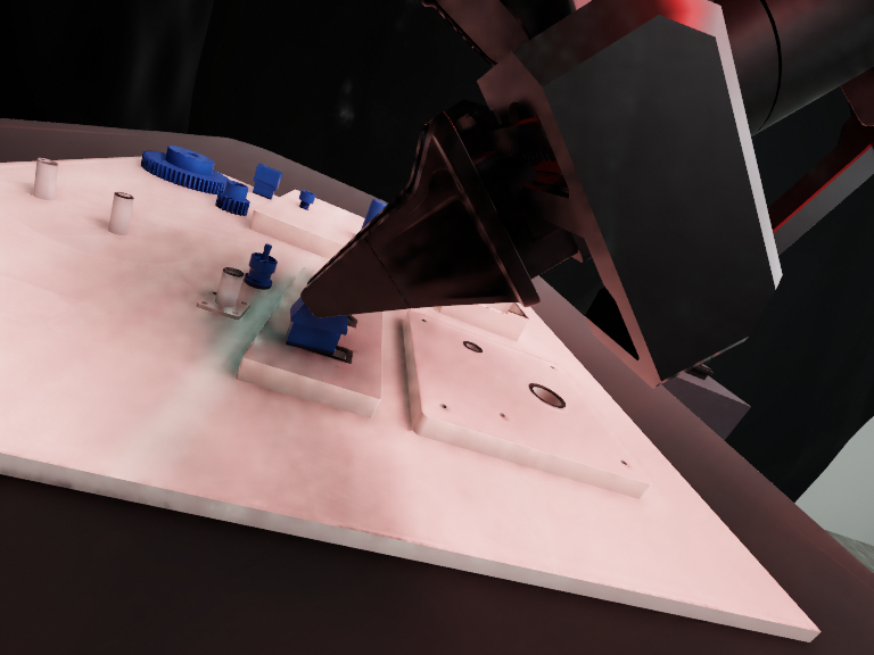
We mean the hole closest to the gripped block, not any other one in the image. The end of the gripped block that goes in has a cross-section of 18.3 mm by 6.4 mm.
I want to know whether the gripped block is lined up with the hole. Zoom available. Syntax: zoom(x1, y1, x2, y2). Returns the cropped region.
zoom(240, 260, 380, 400)
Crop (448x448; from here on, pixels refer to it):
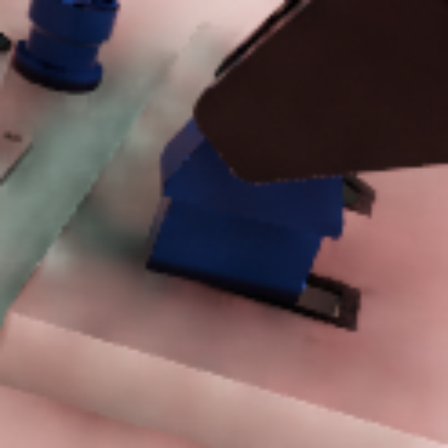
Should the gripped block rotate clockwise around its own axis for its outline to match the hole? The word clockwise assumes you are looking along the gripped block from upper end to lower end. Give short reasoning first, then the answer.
Across its lower end, its midline runs from [144, 256] to [294, 290]
Matched to the hole, that would run from [146, 248] to [294, 299]
So it's rolled about 13° counterclockwise
Final answer: yes
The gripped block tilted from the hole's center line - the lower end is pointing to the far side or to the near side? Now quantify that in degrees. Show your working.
If it were straight, the gripped block would be seen about 63° from end-on
It's seen about 63° from end-on
Its upper end leans 63 - 63 = 0°
Final answer: 0 degrees
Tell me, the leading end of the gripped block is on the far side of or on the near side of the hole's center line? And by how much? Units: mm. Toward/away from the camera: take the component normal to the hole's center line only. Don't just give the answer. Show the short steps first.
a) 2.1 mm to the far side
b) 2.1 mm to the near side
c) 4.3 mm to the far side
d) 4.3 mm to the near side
Lower end at [221, 274], hole at [265, 280]
Gap along the axis ≈ 1.0 mm
Pushed straight in, it lands at [219, 281]
Its miss has a component of 15.9 px to the near side
Scale that way ≈ 3.74 px/mm
Offset = 15.9 / 3.74 = 4.3 mm
Final answer: d
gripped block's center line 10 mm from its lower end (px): [248, 203]
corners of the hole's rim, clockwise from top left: [194, 242], [343, 291], [338, 318], [182, 268]
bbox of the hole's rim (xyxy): [182, 242, 343, 318]
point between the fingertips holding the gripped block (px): [230, 137]
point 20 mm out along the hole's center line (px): [318, 140]
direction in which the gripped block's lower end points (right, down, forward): [-0.41, 0.86, 0.31]
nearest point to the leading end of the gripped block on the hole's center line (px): [268, 273]
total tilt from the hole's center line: 1 degree
